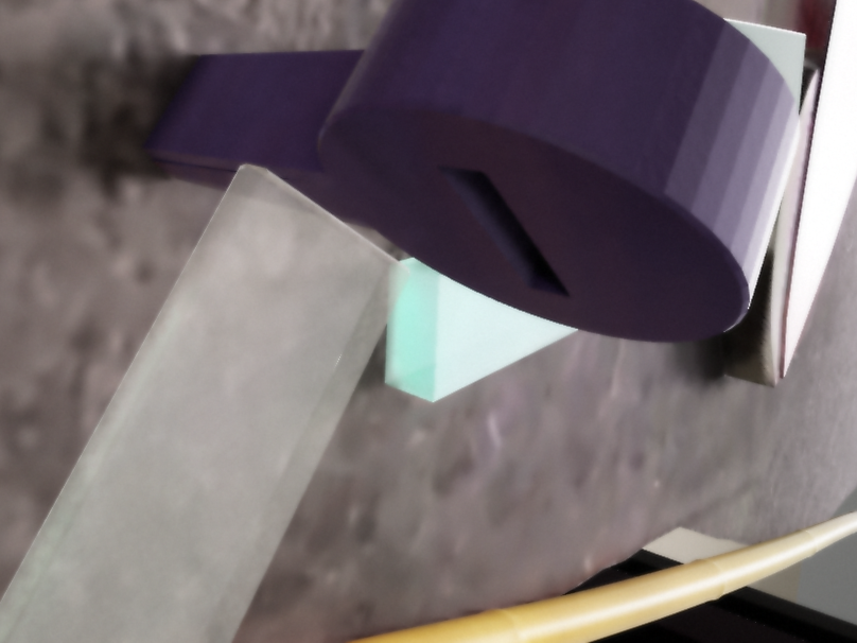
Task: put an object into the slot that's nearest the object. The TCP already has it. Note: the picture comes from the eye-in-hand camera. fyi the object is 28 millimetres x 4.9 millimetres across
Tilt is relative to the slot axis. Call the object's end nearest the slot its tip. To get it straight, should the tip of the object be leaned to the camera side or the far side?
Lean it 9° to the far side.
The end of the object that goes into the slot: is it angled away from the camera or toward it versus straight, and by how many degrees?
Toward the camera, 9°
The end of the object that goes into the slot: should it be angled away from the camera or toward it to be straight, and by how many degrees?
Away from the camera, 9°
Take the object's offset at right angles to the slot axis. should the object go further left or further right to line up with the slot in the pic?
further right
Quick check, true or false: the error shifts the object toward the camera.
False
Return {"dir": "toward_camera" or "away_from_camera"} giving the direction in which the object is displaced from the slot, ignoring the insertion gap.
{"dir": "away_from_camera"}
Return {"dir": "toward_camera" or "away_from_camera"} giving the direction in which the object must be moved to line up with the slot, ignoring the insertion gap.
{"dir": "toward_camera"}
